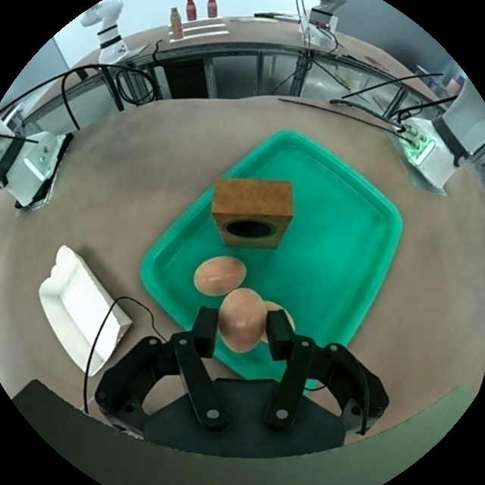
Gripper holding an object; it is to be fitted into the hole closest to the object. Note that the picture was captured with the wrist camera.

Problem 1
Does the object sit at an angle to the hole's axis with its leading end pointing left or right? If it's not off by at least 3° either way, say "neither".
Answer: neither
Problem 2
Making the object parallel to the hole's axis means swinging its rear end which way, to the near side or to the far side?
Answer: Near side
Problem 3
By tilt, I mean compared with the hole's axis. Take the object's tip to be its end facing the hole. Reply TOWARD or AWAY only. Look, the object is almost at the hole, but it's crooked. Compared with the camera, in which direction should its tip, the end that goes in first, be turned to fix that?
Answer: AWAY
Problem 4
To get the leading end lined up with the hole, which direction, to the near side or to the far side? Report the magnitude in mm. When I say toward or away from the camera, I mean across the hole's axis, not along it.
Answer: Can't tell exactly from this view: somewhere between 10 mm to the near side and 2 mm to the far side. I'd look again from closer, or from another side.
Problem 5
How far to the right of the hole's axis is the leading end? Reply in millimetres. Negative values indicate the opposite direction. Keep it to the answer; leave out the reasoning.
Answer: -1
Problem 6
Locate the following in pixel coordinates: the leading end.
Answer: (244, 288)
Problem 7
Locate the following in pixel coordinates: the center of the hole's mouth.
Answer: (248, 230)
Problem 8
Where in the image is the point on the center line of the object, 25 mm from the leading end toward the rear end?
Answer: (242, 315)
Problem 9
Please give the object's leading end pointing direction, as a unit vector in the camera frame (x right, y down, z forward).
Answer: [0.08, -0.98, 0.18]
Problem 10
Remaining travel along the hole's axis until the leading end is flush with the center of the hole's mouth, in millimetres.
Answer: 53 mm
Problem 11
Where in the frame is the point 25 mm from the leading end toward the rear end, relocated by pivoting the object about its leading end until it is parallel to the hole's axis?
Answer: (243, 316)
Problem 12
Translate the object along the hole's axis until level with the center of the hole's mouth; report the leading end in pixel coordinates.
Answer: (248, 231)
